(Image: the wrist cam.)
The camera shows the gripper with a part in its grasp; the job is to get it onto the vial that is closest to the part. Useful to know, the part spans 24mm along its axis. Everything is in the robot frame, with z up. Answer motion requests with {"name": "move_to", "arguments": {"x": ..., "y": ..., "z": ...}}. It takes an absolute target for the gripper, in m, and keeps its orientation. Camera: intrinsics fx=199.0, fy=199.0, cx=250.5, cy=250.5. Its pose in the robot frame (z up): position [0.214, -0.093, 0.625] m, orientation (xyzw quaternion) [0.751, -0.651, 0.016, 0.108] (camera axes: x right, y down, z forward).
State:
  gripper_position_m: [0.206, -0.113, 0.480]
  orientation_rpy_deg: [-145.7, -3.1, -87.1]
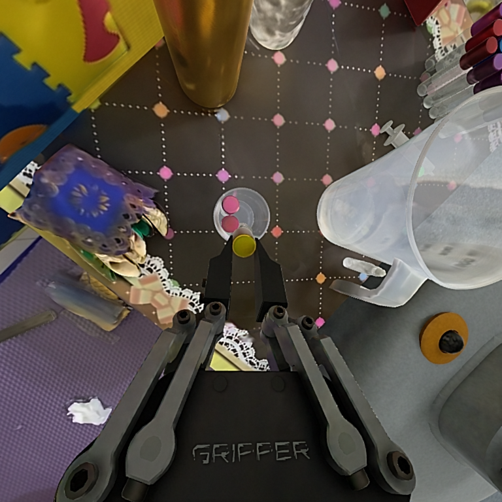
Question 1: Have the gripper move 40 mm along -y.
{"name": "move_to", "arguments": {"x": 0.206, "y": -0.153, "z": 0.480}}
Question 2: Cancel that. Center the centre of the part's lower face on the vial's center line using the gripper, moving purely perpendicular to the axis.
{"name": "move_to", "arguments": {"x": 0.210, "y": -0.120, "z": 0.480}}
